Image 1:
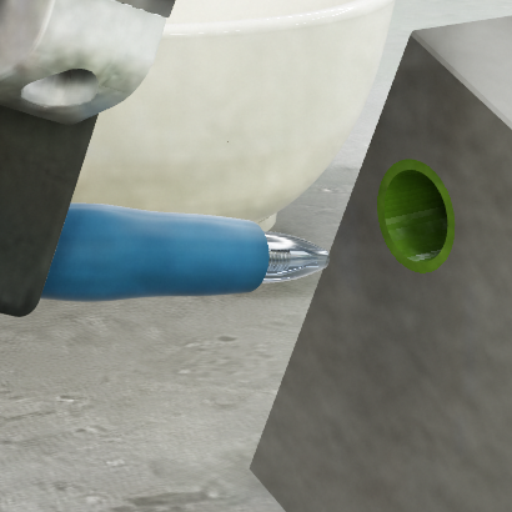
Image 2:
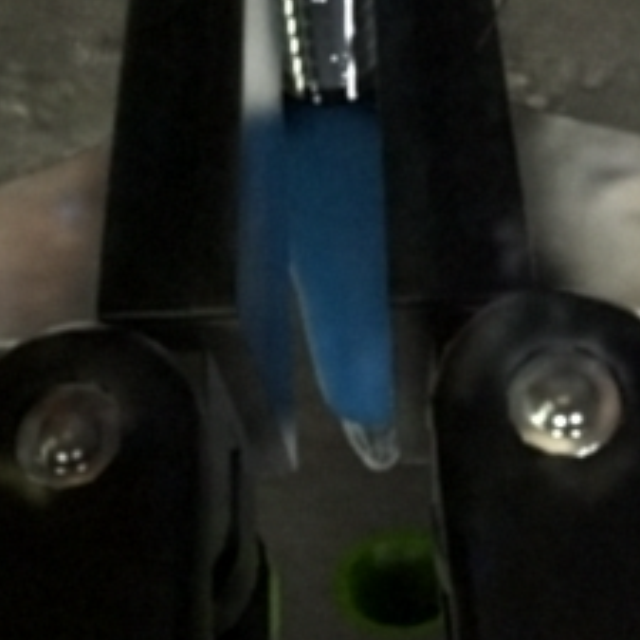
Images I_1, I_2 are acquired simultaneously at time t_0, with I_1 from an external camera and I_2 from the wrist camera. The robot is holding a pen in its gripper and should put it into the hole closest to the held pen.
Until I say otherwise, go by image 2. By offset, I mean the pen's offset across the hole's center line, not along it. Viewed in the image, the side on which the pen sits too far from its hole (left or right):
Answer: Left
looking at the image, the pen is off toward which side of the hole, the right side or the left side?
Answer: the left side
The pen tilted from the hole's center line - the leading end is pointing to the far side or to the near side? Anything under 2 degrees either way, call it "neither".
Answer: far side
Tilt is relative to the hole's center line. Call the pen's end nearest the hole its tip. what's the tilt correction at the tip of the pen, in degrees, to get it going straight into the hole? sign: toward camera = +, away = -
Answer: +11°
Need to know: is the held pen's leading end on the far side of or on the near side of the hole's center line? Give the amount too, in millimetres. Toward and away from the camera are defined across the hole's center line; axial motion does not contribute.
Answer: far side, 2.6 mm
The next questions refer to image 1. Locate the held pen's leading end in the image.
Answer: (322, 257)
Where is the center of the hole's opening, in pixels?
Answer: (415, 216)
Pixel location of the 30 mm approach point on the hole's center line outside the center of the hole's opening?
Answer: (246, 254)
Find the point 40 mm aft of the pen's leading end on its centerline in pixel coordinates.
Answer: (76, 251)
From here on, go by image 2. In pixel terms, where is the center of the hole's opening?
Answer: (403, 582)
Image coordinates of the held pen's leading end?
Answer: (381, 460)
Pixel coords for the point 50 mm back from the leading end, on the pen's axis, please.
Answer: (338, 99)
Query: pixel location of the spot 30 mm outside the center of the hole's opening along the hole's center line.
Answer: (380, 390)
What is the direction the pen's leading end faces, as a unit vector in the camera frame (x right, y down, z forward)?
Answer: [0.01, 0.72, 0.69]
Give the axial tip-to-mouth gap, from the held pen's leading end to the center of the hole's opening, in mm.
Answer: 17.7 mm
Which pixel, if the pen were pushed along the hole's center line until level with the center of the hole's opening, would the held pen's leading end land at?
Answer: (395, 565)
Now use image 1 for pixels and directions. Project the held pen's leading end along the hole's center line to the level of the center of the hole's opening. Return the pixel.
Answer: (419, 235)
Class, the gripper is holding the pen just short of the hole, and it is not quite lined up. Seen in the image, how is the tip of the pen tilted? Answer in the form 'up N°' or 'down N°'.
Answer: down 11°
